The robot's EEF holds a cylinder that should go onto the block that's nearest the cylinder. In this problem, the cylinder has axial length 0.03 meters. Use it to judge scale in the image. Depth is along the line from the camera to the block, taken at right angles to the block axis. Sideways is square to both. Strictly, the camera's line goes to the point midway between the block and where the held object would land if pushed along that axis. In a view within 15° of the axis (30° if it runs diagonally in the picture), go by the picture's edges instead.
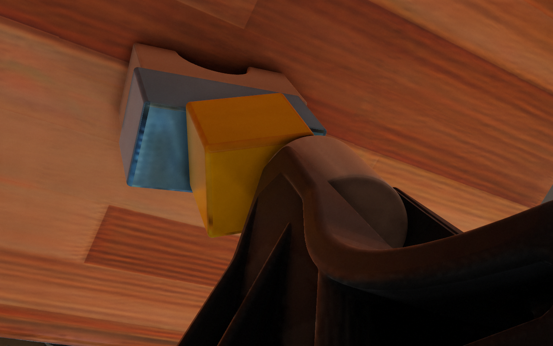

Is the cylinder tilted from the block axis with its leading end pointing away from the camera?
Yes

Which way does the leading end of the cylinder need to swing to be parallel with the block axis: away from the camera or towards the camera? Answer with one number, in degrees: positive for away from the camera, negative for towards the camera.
-12
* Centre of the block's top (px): (261, 188)
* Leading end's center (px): (311, 186)
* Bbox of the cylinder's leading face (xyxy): [258, 134, 362, 234]
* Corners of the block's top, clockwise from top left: (205, 148), (316, 134), (310, 224), (208, 240)
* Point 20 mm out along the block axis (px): (284, 231)
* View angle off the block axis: 36°
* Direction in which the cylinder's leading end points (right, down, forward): [-0.22, -0.35, 0.91]
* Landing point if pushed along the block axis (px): (306, 178)
